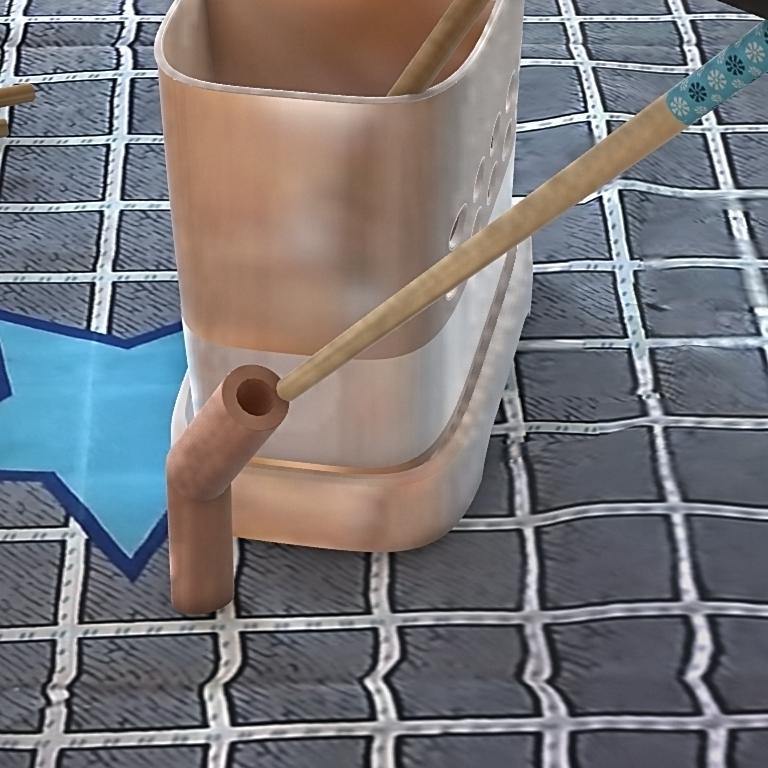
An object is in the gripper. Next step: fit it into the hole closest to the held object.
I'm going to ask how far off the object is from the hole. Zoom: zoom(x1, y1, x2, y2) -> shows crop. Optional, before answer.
zoom(200, 320, 340, 460)
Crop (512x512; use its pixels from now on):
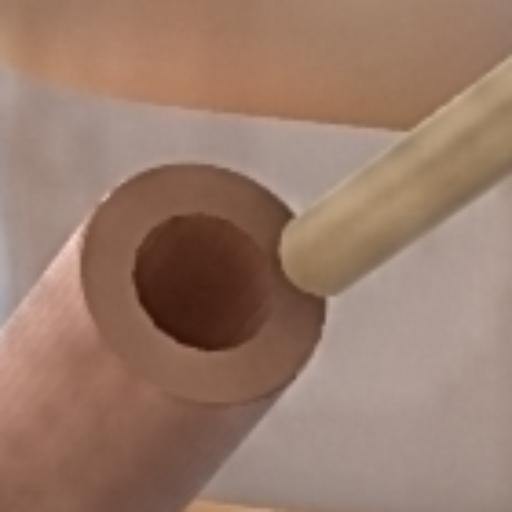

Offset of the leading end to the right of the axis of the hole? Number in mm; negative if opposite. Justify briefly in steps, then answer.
Leading end at [311, 260], hole at [204, 282]
Gap along the axis ≈ 0.9 mm
Pushed straight in, it lands at [306, 266]
Its miss has a component of 103.0 px to the right
Scale that way ≈ 14.89 px/mm
Offset = 103.0 / 14.89 = 6.9 mm
Answer: +6.9

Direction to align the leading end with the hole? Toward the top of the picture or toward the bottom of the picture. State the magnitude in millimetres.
down, 2.2 mm

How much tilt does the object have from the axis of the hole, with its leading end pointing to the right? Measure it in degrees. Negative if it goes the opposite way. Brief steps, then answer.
Leading end at [311, 260]
20 mm back along its center line: [464, 150]
If it were straight, that would be at [411, 139]
The difference has a component of 55.6 px to the right
At about 15.17 px/mm, that's 55.6 / 15.17 = 3.7 mm
Its back end leans asin(3.7 / 20) = 11° that way, so its leading end points to the left
Answer: -11

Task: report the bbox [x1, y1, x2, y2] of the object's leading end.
[272, 219, 350, 302]

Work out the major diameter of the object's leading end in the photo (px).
90 px

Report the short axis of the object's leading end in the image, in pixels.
71 px

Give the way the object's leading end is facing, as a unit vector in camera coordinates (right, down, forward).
[-0.51, 0.35, 0.79]

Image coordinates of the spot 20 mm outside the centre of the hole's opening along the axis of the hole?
[301, 161]
